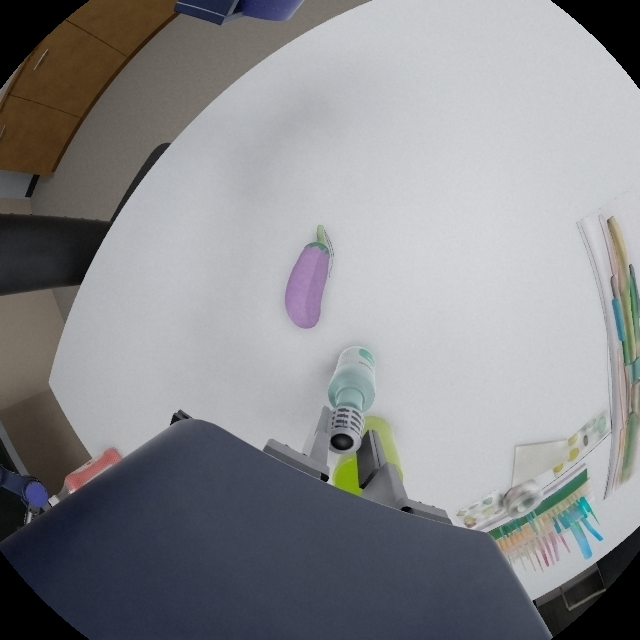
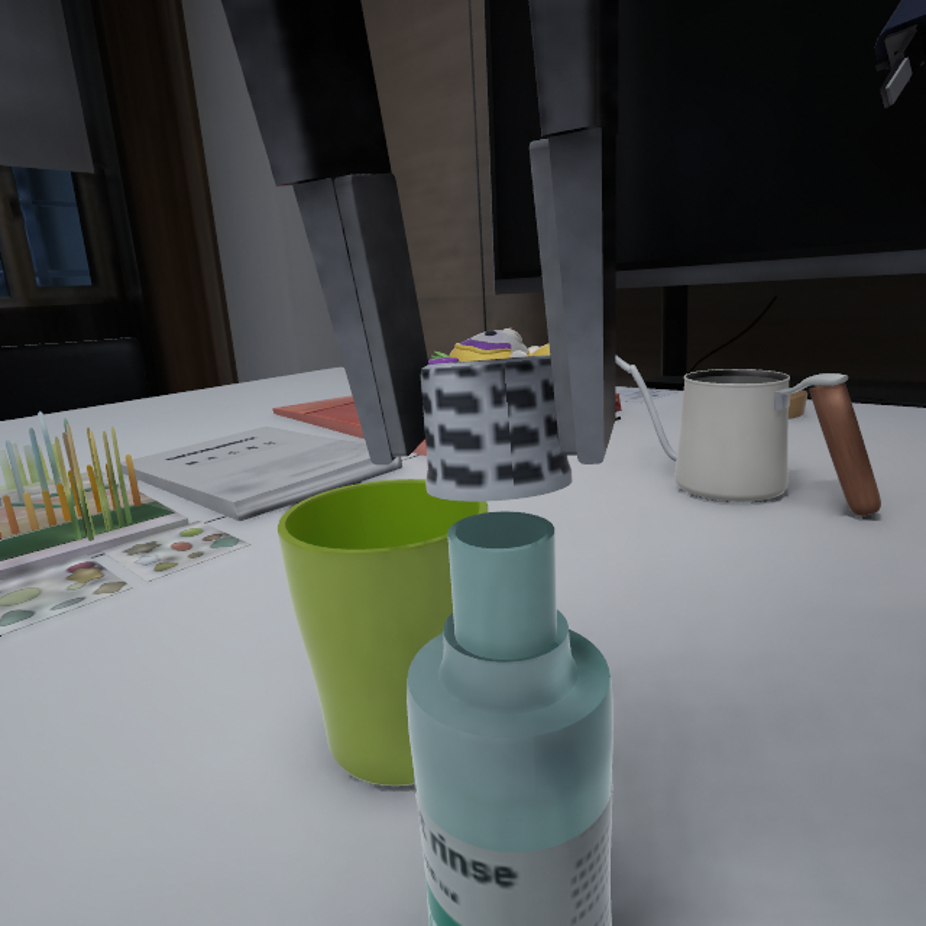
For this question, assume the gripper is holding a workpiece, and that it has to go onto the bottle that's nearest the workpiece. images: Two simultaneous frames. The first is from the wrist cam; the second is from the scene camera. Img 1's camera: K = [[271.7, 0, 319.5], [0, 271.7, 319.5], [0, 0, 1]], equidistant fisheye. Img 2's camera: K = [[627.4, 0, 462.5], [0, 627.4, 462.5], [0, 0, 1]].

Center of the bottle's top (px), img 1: (347, 412)
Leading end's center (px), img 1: (345, 421)
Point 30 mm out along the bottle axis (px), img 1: (343, 434)
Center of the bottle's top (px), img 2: (500, 530)
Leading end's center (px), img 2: (498, 484)
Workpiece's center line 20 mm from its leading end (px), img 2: (490, 377)
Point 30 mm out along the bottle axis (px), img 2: (493, 369)
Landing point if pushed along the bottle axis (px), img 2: (500, 523)
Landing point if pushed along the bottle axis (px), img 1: (346, 415)

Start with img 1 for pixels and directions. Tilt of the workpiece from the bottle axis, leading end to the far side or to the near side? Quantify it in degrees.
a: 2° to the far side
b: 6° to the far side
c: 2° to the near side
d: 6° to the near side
d

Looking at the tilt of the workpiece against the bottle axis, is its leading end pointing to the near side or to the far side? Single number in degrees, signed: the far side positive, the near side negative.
-6

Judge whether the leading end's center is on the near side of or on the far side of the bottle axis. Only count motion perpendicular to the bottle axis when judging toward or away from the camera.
Far side

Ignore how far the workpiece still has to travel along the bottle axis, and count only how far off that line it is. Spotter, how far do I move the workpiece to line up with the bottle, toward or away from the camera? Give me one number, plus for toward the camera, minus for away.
+3.4 mm

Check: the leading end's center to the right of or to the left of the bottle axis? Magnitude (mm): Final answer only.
Left, 0.2 mm

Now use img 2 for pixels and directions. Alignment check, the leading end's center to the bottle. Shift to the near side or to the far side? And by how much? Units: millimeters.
Near side, 3.4 mm

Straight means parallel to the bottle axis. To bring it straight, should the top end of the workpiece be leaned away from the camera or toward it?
Lean it 6 degrees toward the camera.

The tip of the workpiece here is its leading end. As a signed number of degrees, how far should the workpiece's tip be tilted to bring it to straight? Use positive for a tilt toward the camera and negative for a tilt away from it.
-6°
